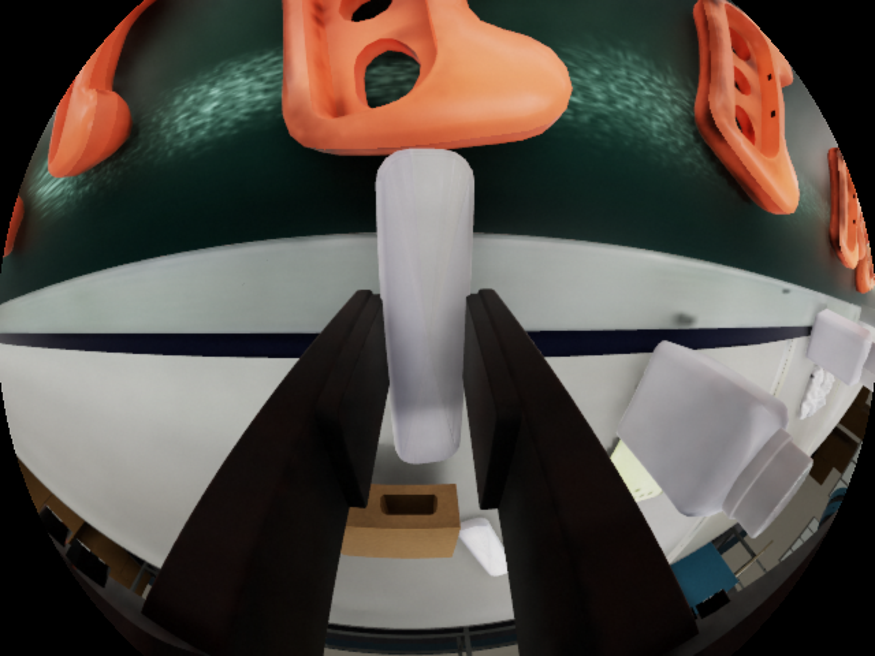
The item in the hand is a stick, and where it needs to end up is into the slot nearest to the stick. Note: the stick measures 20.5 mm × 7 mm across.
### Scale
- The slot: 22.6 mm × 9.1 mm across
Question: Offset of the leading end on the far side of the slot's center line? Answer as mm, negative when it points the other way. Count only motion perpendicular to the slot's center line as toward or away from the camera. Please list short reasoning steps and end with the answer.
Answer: Leading end at (428, 457), slot at (408, 504)
Gap along the axis ≈ 29.3 mm
Pushed straight in, it lands at (427, 494)
Its miss has a component of 9.1 px away from the camera
Scale that way ≈ 2.18 px/mm
Offset = 9.1 / 2.18 = 4.2 mm
=> 4.2

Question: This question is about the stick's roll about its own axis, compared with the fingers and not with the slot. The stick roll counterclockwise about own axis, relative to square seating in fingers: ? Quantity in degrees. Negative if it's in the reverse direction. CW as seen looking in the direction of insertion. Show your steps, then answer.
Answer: Across its leading end, its midline runs from (405, 460) to (450, 454)
Square in the fingers, that would run from (405, 457) to (450, 457)
So it's rolled about 10° counterclockwise
=> 10

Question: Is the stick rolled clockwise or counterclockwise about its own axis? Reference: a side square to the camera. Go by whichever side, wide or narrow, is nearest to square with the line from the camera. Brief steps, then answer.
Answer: Across its leading end, its midline runs from (405, 460) to (450, 454)
Square to the camera, that would run from (405, 457) to (450, 457)
So it's rolled about 8° counterclockwise
=> counterclockwise

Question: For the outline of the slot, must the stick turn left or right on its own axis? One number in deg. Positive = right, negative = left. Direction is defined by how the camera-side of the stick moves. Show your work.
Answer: Across its leading end, its midline runs from (405, 460) to (450, 454)
Matched to the slot, that would run from (405, 457) to (450, 456)
So it's rolled about 7° right
=> -7

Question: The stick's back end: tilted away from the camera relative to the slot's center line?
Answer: yes
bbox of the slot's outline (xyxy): [380, 494, 437, 515]
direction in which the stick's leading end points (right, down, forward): [-0.01, 0.90, 0.44]
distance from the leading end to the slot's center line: 8.9 mm
